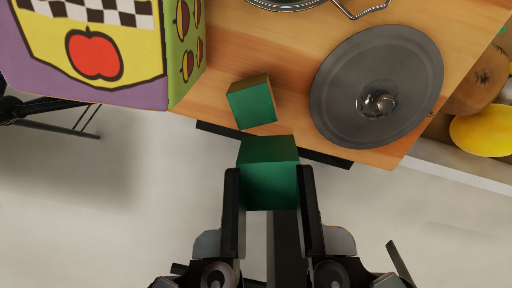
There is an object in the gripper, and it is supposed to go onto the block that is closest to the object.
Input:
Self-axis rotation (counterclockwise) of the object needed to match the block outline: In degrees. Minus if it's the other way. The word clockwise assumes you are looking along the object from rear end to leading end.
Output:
12
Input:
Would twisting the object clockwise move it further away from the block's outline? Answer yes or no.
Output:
Yes
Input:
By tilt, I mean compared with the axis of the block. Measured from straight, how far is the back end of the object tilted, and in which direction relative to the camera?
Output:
4°, toward the camera
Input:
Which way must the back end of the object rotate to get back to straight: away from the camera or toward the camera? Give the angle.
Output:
Away from the camera, 4°
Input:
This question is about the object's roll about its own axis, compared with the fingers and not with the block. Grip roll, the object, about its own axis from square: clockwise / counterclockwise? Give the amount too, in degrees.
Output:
0°
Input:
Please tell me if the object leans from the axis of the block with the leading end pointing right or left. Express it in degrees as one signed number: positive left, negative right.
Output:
-1
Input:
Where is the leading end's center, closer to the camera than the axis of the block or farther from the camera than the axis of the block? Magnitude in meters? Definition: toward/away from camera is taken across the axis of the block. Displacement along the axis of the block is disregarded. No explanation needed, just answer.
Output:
farther, 0.0169 m
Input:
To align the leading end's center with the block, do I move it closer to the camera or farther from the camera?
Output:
closer
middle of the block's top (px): [252, 108]
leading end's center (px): [269, 157]
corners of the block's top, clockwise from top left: [225, 93], [266, 81], [278, 121], [239, 131]
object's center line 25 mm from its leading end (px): [269, 182]
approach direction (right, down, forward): [0.05, -0.50, 0.86]
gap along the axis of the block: 0.0349 m
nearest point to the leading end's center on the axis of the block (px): [248, 130]
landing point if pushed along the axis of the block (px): [269, 130]
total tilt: 4°
